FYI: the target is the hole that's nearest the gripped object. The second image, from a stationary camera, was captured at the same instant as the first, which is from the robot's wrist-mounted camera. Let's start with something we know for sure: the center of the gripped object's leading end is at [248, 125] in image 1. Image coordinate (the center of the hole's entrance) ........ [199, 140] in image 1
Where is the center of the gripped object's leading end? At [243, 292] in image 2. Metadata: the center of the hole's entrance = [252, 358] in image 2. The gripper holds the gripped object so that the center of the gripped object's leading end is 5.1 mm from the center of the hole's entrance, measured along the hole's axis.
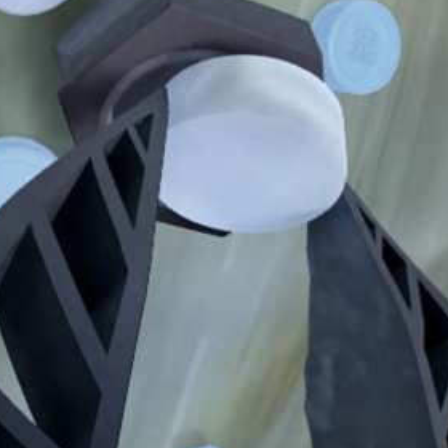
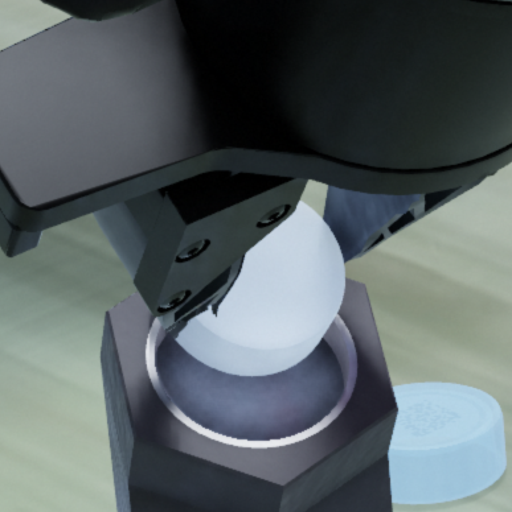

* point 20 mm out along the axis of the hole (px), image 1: [199, 216]
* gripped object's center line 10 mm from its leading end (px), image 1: [245, 171]
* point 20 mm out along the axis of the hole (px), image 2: [263, 294]
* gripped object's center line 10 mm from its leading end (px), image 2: [256, 271]
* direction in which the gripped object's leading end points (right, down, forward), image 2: [-0.26, 0.36, 0.89]
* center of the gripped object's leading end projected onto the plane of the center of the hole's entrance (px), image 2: [240, 309]
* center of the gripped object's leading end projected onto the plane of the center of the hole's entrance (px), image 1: [246, 109]
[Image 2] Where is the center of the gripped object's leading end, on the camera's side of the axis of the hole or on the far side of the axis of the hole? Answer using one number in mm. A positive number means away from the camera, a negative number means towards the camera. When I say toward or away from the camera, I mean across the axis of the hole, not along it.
10.2
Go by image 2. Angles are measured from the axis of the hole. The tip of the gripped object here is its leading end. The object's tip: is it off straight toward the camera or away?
Away, by 10°.
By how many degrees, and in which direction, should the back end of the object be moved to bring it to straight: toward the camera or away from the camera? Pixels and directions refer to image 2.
10°, away from the camera
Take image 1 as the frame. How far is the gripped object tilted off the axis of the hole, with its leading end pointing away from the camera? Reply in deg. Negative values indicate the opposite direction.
-12
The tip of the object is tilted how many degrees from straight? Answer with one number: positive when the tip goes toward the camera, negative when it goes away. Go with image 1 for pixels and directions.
+12°
